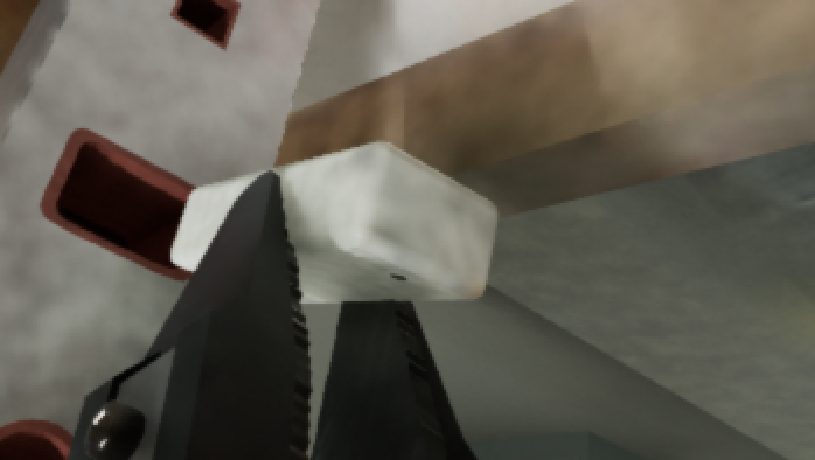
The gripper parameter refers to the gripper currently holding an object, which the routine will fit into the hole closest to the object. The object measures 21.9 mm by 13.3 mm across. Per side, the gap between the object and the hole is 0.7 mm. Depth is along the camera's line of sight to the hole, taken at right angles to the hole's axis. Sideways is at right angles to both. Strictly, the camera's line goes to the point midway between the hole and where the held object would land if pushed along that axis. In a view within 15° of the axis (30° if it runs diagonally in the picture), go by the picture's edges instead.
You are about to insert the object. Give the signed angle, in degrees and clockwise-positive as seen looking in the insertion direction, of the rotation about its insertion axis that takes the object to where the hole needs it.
+4°

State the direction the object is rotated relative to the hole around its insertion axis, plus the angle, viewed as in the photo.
counterclockwise, 4°

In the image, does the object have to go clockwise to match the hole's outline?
Yes.

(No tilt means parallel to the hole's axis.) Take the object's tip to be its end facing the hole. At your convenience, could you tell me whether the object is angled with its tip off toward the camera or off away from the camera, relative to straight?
Away

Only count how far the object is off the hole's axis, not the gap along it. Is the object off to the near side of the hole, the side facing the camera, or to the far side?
far

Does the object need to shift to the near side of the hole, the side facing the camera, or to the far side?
near

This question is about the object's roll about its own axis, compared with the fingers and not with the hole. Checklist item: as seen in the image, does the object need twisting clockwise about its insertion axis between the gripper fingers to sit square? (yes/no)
Yes

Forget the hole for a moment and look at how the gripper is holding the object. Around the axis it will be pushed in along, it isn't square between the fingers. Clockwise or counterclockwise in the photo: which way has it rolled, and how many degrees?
counterclockwise, 10 degrees

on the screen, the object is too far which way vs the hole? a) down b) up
a

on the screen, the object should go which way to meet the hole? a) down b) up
b

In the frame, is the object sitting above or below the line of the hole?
Below

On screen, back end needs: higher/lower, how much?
Higher, 8°

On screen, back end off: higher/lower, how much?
Lower, 8°

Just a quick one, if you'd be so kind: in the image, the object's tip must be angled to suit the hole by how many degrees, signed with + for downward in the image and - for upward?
+8°
